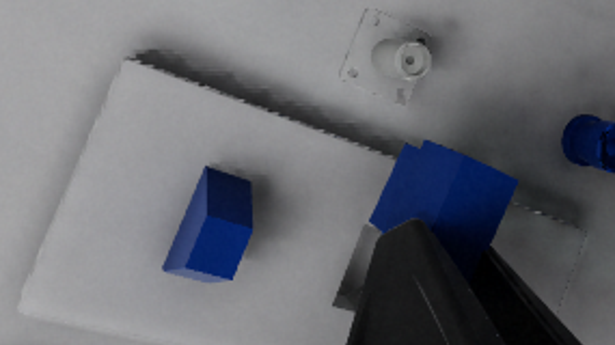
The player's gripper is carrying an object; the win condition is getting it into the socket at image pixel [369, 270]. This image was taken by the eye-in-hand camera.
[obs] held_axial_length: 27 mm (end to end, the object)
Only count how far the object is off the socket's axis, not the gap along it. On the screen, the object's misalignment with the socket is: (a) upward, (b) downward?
(a) upward

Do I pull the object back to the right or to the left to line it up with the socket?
left

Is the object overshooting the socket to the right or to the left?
right

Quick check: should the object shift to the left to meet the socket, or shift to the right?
It should shift to the left.
